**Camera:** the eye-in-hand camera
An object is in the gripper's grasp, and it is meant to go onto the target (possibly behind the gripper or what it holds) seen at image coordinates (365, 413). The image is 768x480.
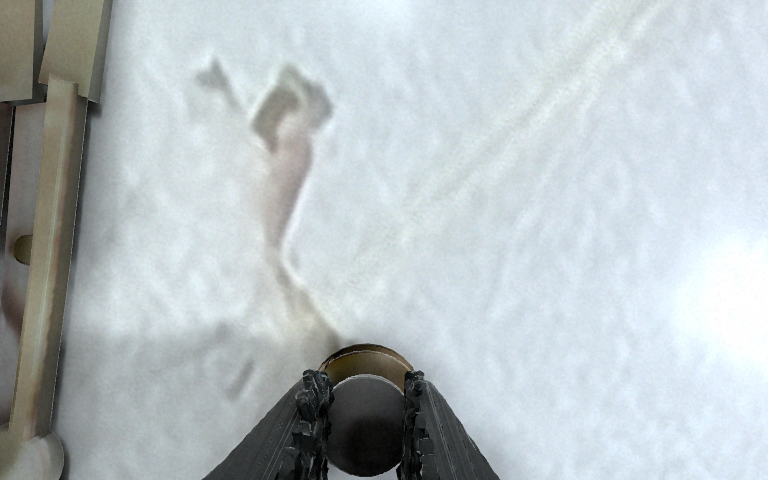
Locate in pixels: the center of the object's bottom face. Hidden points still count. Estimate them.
[365, 421]
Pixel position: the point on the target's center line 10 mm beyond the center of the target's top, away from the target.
[364, 431]
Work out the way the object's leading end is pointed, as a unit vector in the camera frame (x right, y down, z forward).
[-0.01, 0.12, 0.99]
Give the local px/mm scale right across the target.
5.2
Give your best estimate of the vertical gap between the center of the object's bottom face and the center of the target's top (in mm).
5.4 mm
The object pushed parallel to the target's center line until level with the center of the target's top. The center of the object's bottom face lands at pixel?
[366, 412]
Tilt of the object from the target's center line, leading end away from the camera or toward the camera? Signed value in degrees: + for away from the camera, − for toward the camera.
7
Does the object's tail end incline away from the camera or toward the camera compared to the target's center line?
toward
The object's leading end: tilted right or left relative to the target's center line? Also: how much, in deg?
right, 1°
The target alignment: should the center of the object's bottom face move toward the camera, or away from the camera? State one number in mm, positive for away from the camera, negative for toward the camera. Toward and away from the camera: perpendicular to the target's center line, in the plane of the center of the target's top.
0.2
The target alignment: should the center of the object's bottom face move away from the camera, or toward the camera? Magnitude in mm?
away, 0.2 mm
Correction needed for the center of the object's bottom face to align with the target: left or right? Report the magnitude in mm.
left, 0.2 mm
